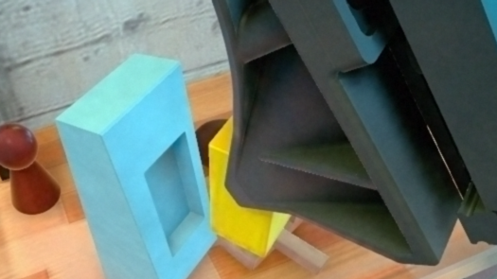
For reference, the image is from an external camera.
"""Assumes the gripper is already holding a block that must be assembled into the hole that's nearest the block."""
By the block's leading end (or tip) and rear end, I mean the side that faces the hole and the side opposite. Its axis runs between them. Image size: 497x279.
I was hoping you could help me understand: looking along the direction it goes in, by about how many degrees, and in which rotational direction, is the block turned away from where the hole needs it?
3° counterclockwise
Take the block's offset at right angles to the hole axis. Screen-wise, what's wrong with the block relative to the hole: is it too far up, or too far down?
It's too far up on the screen.
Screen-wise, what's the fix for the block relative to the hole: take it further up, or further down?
Take it further down on the screen.
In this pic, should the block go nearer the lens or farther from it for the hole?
Farther
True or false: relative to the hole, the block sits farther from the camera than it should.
False
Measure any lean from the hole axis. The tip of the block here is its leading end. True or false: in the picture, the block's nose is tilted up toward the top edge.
True
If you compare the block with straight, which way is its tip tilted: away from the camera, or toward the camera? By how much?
Toward the camera, 9 degrees
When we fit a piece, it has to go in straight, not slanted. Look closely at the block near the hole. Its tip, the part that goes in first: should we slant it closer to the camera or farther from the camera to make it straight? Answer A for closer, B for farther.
B
